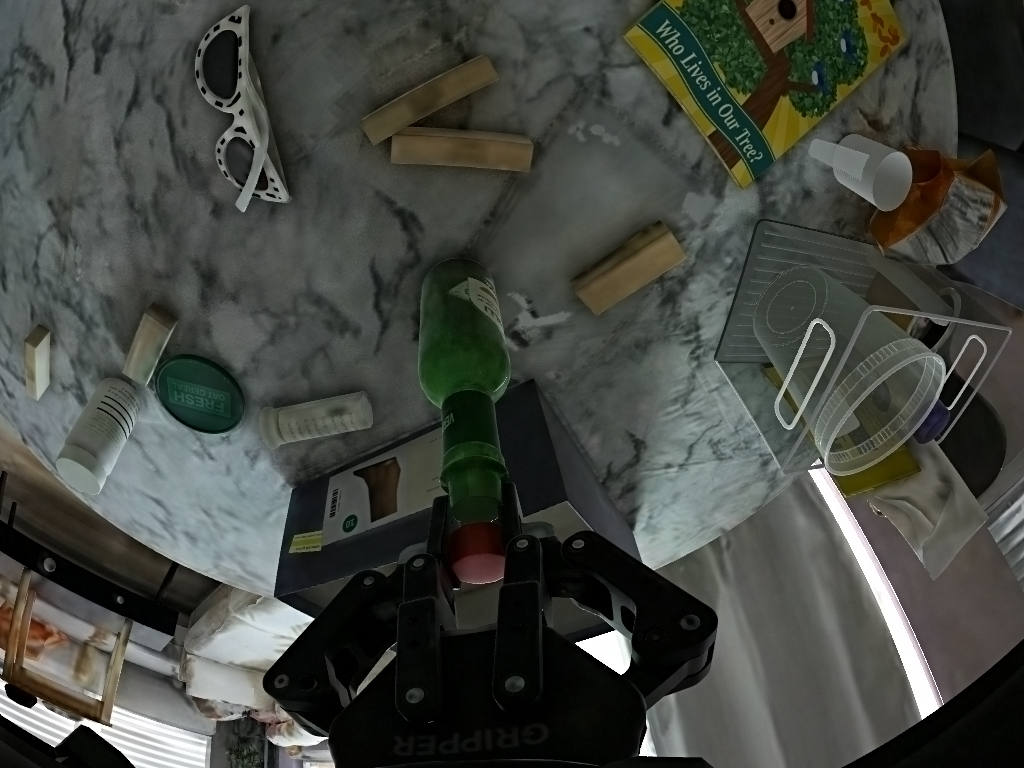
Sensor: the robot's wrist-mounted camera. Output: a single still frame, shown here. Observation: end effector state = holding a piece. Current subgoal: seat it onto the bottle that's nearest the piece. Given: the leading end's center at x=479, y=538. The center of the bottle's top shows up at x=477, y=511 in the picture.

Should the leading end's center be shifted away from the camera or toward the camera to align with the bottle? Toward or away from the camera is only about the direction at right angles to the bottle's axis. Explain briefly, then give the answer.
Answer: Leading end at x=479, y=538, bottle at x=477, y=511
Gap along the axis ≈ 6.6 mm
Pushed straight on, it lands at x=478, y=524
Its miss has a component of 13.9 px away from the camera
Scale that way ≈ 1.34 px/mm
Offset = 13.9 / 1.34 = 10.4 mm
Answer: Toward

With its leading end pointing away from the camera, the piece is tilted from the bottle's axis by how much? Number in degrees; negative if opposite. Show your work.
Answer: Leading end at x=479, y=538
10 mm back along its center line: x=481, y=559
If it were straight, that would be at x=481, y=560
The difference has a component of 1.0 px toward the camera
At about 1.17 px/mm, that's 1.0 / 1.17 = 0.9 mm
Its back end leans asin(0.9 / 10) = 5° that way, so its leading end points away from the camera
Answer: 5

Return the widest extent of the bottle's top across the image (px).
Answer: 52 px

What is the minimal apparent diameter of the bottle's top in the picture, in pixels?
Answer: 29 px

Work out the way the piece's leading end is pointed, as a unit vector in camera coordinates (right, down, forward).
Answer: [-0.12, -0.59, 0.80]

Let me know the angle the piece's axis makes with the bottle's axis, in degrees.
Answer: 5°
